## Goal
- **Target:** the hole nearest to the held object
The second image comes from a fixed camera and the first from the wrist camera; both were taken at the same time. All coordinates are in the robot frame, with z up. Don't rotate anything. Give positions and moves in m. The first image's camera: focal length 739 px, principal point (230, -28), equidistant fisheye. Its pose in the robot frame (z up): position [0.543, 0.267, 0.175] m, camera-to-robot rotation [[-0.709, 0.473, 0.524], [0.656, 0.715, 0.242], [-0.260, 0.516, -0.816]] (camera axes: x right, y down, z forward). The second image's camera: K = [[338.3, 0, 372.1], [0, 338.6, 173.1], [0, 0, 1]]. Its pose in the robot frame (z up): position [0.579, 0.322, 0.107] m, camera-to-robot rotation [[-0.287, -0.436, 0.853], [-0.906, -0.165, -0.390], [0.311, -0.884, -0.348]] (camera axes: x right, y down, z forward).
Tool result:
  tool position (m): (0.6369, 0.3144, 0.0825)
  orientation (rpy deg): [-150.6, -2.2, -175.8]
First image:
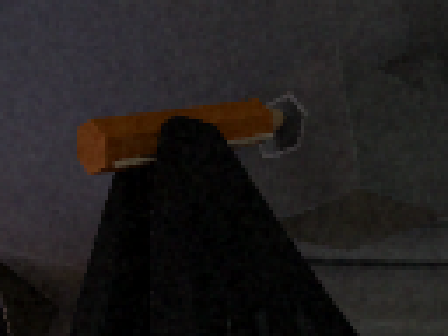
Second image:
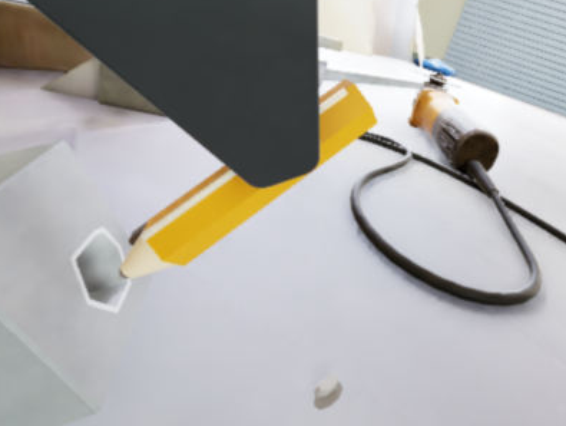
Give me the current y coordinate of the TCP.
0.3144
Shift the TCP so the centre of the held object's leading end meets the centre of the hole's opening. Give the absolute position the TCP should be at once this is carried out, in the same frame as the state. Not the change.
(0.6420, 0.3176, 0.0801)
